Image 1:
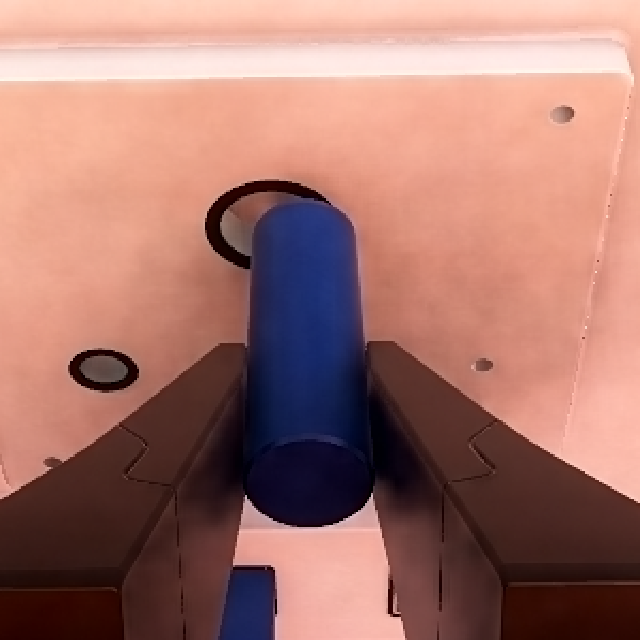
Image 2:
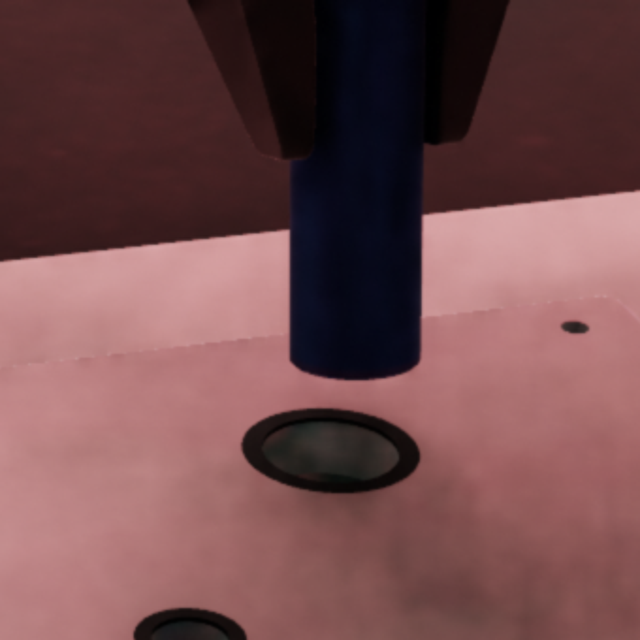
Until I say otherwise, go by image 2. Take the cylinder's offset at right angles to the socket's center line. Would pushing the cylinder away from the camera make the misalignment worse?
Yes
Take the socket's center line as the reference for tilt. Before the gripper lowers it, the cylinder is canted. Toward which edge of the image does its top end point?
Left
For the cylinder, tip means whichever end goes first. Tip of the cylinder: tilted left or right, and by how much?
Right by 3.8°
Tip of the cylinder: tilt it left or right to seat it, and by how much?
Left by 3.8°
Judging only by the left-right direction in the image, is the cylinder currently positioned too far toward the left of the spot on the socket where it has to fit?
No
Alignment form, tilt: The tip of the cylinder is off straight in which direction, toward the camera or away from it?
The tip is off straight by 9.0° toward the camera.
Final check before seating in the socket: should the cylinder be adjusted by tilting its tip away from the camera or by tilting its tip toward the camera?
It should be adjusted by tilting its tip 9.0° away from the camera.
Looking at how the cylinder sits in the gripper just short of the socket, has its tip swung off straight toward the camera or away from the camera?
Its tip has swung 9.0° toward the camera.
